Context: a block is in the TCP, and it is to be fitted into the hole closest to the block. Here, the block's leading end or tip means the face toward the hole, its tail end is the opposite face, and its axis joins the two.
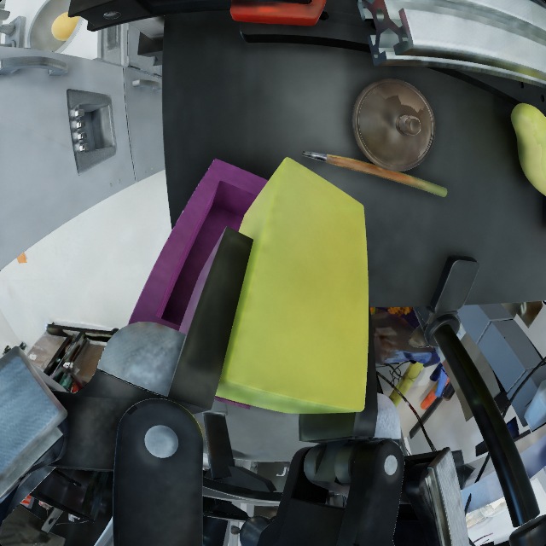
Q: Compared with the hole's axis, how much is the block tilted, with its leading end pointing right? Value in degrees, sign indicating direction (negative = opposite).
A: -7

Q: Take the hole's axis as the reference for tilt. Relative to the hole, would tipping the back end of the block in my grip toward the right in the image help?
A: No

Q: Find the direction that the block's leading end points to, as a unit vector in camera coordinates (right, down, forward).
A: [-0.48, 0.42, 0.77]

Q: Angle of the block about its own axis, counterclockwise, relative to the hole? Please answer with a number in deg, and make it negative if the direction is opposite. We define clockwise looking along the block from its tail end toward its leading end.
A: 1

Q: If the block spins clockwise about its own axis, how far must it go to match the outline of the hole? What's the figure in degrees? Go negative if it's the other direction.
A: 1

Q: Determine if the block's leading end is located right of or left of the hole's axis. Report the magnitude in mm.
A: 10 mm right

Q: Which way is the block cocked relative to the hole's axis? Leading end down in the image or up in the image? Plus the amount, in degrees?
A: 4° down

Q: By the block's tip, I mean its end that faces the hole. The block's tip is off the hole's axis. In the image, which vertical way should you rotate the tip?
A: Up

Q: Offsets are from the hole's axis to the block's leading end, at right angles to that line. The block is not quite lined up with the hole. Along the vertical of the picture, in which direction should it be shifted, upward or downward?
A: Upward

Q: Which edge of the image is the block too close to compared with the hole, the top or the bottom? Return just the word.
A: bottom

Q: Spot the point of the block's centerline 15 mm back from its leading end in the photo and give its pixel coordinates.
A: (288, 285)

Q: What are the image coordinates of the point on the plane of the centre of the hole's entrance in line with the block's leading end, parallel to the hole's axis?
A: (255, 311)

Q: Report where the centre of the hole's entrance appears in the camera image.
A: (229, 252)

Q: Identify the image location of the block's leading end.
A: (263, 304)

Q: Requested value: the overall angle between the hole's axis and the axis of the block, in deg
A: 8
